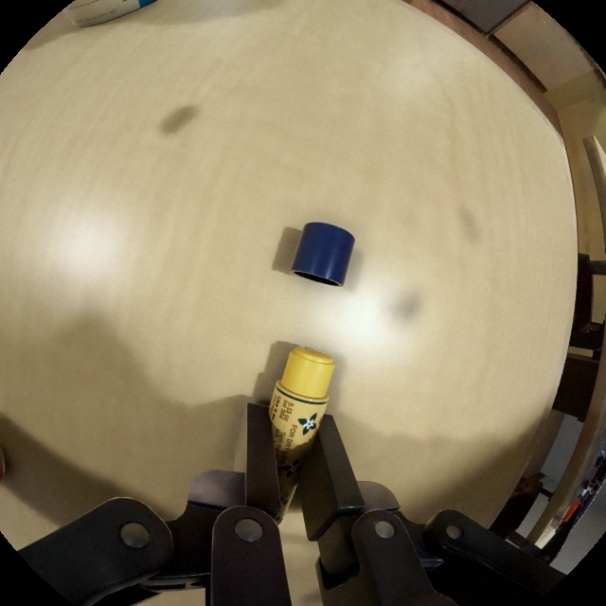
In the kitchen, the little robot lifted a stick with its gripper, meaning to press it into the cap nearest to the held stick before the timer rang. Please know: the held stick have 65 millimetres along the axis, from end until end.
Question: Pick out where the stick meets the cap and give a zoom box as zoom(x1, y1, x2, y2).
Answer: zoom(200, 210, 490, 500)
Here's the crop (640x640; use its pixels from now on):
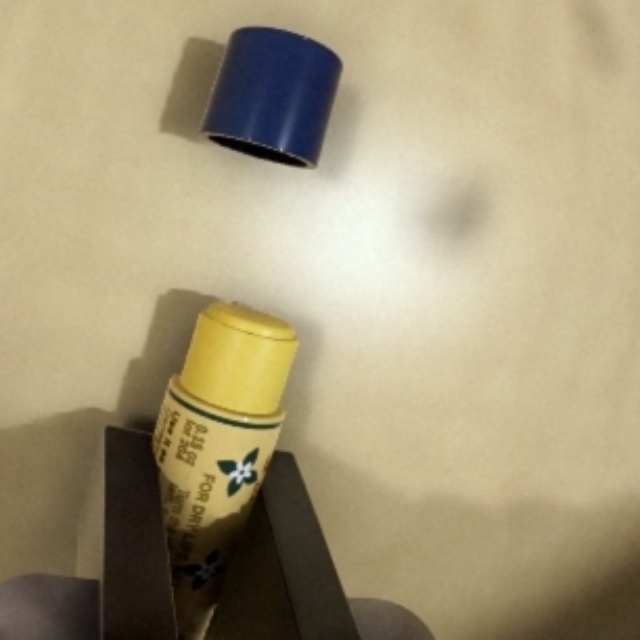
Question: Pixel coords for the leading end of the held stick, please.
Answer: (253, 314)
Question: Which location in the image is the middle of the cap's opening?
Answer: (257, 151)
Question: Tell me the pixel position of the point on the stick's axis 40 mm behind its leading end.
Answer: (173, 564)
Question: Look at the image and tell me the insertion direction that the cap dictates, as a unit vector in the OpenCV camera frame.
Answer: [0.28, -0.96, 0.02]
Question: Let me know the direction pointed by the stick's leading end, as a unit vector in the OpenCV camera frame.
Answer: [0.28, -0.96, 0.03]
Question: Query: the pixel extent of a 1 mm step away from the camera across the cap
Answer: 1.0
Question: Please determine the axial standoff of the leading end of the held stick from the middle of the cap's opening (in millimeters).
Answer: 20 mm
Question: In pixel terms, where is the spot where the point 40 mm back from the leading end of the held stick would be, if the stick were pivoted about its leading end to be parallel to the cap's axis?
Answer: (174, 562)
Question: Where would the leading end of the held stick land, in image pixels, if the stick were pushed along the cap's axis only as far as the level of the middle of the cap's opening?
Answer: (297, 164)
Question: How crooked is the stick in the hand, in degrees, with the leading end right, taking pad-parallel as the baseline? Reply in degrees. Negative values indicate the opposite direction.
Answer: 1
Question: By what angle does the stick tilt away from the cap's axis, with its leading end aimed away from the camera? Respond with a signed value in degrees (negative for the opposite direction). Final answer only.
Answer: 1
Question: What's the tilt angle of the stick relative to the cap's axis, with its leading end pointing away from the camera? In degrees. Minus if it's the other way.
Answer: 1
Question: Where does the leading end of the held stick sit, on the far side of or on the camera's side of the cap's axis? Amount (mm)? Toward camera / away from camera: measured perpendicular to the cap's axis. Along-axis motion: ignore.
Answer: far side, 1 mm
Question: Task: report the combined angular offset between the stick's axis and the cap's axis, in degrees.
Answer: 1 deg
